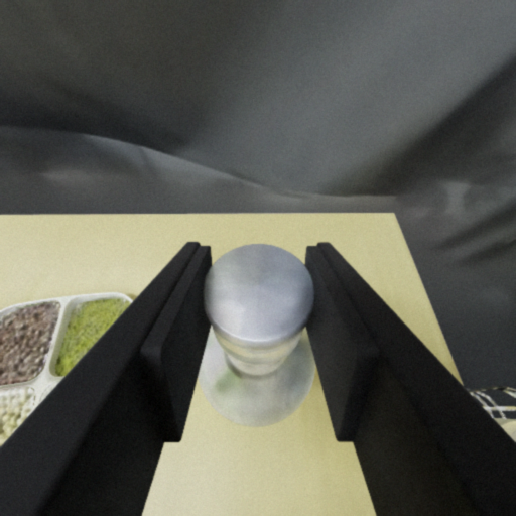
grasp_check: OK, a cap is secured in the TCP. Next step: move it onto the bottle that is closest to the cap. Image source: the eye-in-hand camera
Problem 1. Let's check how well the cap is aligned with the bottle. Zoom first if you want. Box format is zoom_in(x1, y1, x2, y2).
zoom_in(170, 230, 340, 400)
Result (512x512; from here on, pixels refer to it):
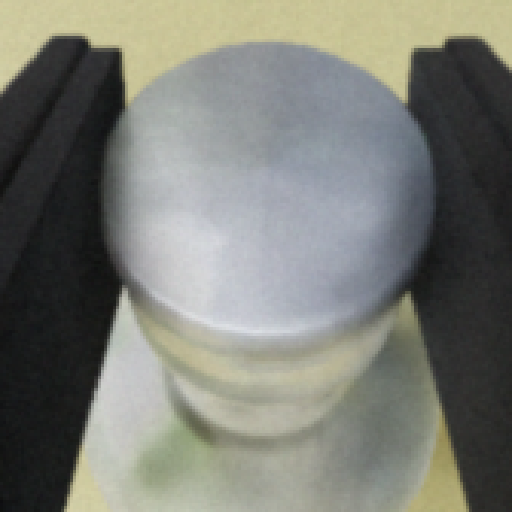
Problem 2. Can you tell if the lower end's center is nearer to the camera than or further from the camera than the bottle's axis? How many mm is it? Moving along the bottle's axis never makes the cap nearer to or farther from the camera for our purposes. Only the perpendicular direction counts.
further, 0.3 mm
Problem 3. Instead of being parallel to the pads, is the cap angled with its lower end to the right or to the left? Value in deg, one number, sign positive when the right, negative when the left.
0
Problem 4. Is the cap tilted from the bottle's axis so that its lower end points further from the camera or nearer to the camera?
nearer
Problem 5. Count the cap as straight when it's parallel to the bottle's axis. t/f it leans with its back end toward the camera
false
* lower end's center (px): (265, 268)
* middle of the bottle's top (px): (266, 283)
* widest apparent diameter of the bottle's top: 242 px
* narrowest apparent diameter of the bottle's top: 236 px
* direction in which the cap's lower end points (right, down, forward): [-0.01, 0.58, 0.81]
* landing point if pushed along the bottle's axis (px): (264, 280)
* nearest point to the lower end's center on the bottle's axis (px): (267, 271)
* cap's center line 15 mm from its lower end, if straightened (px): (268, 217)
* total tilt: 4°
